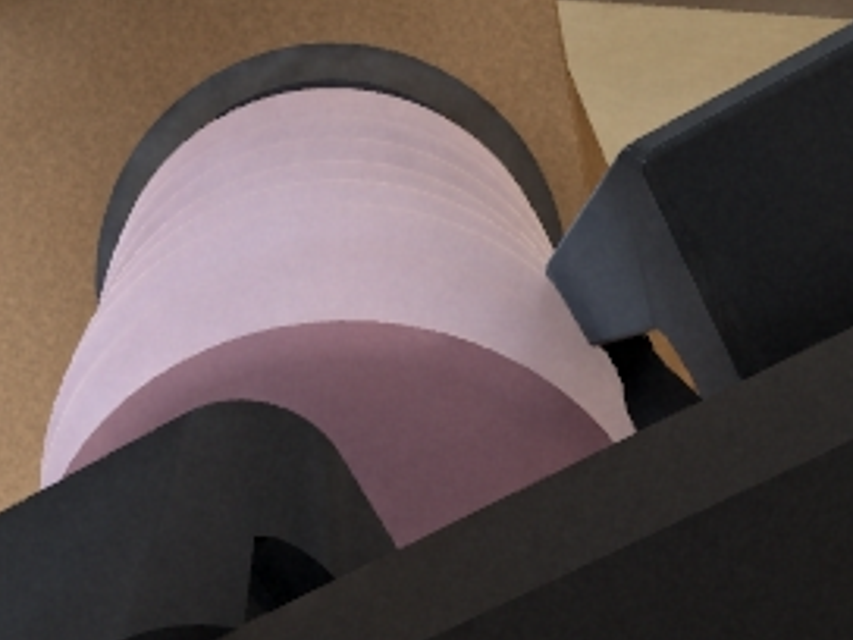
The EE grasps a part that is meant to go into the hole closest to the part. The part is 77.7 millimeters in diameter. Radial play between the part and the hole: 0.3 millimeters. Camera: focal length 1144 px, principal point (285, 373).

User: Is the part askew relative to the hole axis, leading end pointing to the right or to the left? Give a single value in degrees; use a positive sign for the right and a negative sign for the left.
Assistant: 0
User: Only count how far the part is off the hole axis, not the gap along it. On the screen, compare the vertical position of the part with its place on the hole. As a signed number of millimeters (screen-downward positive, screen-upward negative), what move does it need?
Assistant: -8.4 mm
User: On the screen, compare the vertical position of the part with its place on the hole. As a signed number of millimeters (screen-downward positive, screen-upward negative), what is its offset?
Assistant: +8.4 mm
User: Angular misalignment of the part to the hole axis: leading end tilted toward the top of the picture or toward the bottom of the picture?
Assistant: Up
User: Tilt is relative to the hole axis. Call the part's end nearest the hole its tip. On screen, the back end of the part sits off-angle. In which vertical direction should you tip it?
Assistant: Up
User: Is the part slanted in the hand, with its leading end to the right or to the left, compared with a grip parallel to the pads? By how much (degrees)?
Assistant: 1 degree right
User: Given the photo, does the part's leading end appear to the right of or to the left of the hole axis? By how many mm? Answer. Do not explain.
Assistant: 0.2 mm right
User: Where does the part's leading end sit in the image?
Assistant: (330, 310)
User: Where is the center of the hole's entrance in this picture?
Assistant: (329, 276)
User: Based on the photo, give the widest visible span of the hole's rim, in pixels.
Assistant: 398
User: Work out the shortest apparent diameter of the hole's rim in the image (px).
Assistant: 393
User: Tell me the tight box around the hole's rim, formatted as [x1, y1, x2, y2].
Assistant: [132, 79, 529, 475]
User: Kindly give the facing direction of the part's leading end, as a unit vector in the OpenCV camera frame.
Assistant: [0.04, -0.36, 0.93]
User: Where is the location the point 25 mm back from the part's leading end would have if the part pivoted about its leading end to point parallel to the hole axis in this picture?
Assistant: (330, 298)
